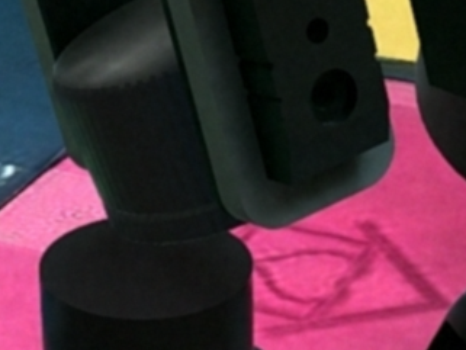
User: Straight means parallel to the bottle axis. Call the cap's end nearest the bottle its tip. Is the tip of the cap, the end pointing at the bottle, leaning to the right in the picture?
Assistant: Yes
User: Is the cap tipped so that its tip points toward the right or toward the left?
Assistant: Its tip points toward the right.
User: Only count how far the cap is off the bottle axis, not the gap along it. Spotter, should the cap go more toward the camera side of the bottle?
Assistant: Yes
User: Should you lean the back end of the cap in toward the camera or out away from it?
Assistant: toward
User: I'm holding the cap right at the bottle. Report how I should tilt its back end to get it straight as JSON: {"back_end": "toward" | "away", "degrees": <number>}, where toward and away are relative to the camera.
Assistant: {"back_end": "toward", "degrees": 4}
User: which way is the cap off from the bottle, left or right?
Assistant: right
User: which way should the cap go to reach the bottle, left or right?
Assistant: left
